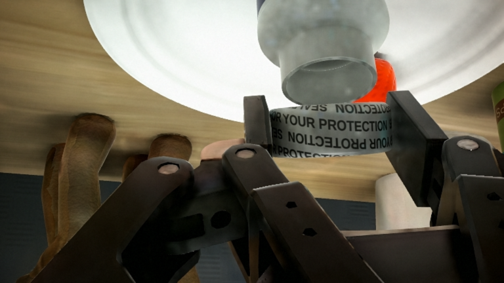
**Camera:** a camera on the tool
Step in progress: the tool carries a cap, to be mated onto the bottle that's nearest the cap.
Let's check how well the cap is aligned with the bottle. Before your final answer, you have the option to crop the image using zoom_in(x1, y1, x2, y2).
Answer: zoom_in(210, 0, 430, 220)
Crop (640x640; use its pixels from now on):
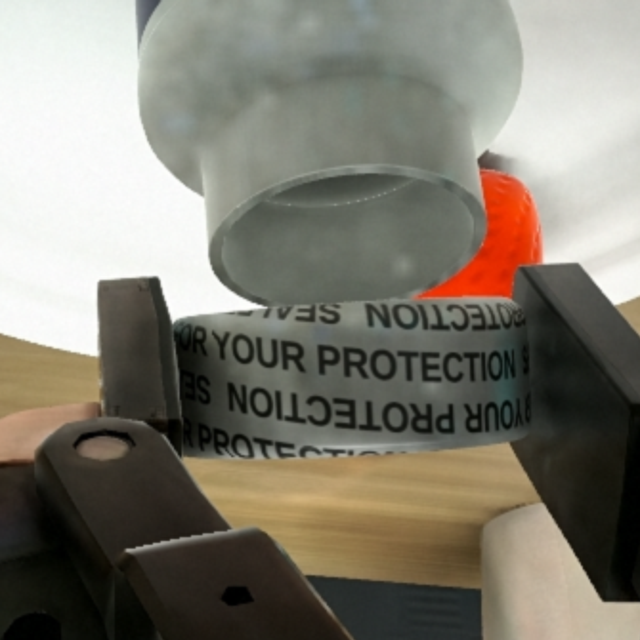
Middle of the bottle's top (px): (346, 246)
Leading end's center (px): (340, 308)
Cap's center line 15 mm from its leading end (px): (347, 443)
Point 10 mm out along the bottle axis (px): (355, 322)
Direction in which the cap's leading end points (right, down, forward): [-0.06, -1.00, -0.03]
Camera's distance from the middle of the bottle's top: 17.7 cm
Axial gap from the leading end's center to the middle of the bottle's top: 10.1 mm
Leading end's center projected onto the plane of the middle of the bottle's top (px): (331, 231)

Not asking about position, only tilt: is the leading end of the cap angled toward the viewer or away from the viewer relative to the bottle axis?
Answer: Toward

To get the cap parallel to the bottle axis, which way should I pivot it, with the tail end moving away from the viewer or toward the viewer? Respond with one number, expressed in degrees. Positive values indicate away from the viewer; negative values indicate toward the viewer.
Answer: -27.2

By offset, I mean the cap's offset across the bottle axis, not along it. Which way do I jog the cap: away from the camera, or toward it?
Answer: away

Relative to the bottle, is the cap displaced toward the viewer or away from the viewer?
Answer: Toward the viewer

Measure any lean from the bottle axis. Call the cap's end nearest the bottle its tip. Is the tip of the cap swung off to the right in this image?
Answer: Yes.

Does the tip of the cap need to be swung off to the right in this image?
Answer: No.
